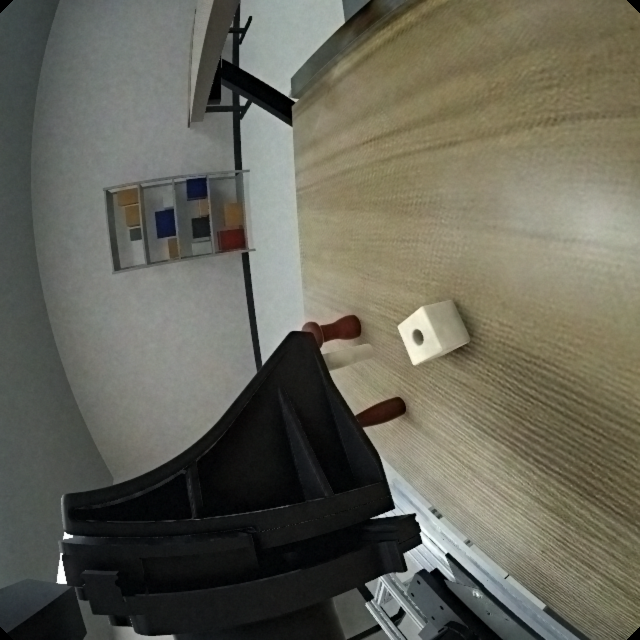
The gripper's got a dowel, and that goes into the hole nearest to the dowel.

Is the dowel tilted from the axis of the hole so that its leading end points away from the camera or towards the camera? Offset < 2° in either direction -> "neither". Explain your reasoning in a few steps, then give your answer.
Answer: Leading end at (368, 351)
20 mm back along its center line: (341, 358)
If it were straight, that would be at (336, 360)
The difference has a component of 4.1 px towards the camera
At about 0.82 px/mm, that's 4.1 / 0.82 = 5.0 mm
Its tail end leans asin(5.0 / 20) = 14° that way, so its leading end points away from the camera
So: away

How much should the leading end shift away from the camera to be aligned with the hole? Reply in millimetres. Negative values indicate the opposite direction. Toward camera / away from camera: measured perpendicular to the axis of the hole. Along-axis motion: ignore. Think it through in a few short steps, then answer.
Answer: Leading end at (368, 351), hole at (417, 337)
Gap along the axis ≈ 36.1 mm
Pushed straight in, it lands at (417, 337)
Its miss has a component of 0.1 px away from the camera
Scale that way ≈ 1.04 px/mm
Offset = 0.1 / 1.04 = 0.1 mm
So: -0.1

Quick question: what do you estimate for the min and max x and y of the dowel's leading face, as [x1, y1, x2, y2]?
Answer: [362, 343, 374, 359]

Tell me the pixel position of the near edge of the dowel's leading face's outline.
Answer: (373, 349)

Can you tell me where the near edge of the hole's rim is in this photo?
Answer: (422, 336)

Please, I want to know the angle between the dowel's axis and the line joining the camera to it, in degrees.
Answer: 45°

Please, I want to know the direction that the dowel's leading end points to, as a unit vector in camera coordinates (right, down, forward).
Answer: [0.79, -0.12, 0.60]
